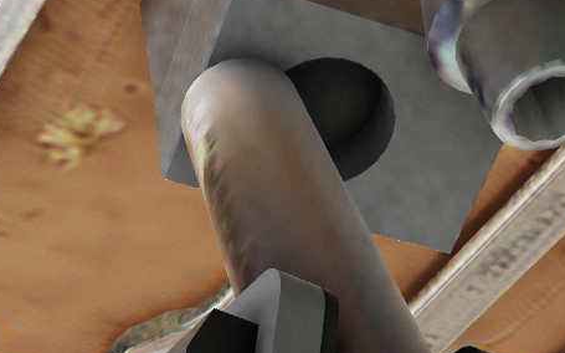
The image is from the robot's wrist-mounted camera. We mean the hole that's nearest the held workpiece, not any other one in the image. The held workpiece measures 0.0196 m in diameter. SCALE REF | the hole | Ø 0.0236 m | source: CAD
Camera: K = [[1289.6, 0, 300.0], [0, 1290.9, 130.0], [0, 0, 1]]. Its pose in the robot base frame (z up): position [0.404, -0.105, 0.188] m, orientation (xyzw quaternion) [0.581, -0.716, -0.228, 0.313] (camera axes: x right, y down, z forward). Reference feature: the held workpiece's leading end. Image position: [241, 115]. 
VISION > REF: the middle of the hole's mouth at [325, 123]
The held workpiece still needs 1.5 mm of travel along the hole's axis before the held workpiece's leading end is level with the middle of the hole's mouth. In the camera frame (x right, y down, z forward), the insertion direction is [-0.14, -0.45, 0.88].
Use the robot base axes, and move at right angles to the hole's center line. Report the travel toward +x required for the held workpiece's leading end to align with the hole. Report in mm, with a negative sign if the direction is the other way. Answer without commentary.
-5

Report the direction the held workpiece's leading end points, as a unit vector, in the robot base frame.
[-0.35, 0.07, -0.93]

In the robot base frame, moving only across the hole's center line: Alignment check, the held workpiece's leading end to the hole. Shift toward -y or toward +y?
-y

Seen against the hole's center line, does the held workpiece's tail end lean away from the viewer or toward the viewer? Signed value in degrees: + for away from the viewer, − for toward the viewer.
-3.2

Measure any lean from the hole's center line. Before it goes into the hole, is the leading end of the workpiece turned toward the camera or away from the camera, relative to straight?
away

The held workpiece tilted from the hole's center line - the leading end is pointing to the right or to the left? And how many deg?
Left, 4.3°

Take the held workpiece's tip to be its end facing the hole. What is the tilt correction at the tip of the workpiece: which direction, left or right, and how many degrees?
Right, 4.3°

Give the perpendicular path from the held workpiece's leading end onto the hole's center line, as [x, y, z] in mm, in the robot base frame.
[-5.4, -13.2, 1.7]

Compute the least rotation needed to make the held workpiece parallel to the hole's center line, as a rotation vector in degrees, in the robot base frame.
[-4, -3, 1]

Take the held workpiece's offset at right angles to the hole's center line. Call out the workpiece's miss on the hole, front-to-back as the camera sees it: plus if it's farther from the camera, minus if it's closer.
-6 mm

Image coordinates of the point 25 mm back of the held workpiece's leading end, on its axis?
[268, 180]

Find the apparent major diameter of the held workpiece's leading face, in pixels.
122 px

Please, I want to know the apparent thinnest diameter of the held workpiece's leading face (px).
111 px

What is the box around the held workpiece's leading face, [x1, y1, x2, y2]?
[180, 58, 301, 170]

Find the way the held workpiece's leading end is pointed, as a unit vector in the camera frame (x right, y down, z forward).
[-0.20, -0.38, 0.90]

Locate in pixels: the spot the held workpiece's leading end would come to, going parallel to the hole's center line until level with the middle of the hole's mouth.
[240, 111]

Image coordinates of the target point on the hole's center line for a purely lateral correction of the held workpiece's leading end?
[326, 127]

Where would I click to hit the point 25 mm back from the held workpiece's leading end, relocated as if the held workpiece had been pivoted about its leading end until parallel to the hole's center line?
[257, 192]
